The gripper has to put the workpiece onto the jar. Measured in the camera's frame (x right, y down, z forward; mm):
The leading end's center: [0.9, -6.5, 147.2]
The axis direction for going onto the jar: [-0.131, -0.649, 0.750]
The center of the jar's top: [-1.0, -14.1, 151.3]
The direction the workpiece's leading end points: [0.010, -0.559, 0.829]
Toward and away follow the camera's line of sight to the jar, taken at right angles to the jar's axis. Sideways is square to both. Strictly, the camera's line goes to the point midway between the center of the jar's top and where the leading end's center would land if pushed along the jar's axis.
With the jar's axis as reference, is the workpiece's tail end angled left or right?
Left

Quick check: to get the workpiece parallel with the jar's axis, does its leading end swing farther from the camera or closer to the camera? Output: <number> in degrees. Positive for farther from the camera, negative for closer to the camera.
-8

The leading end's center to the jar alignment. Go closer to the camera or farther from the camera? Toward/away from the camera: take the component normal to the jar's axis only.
Closer
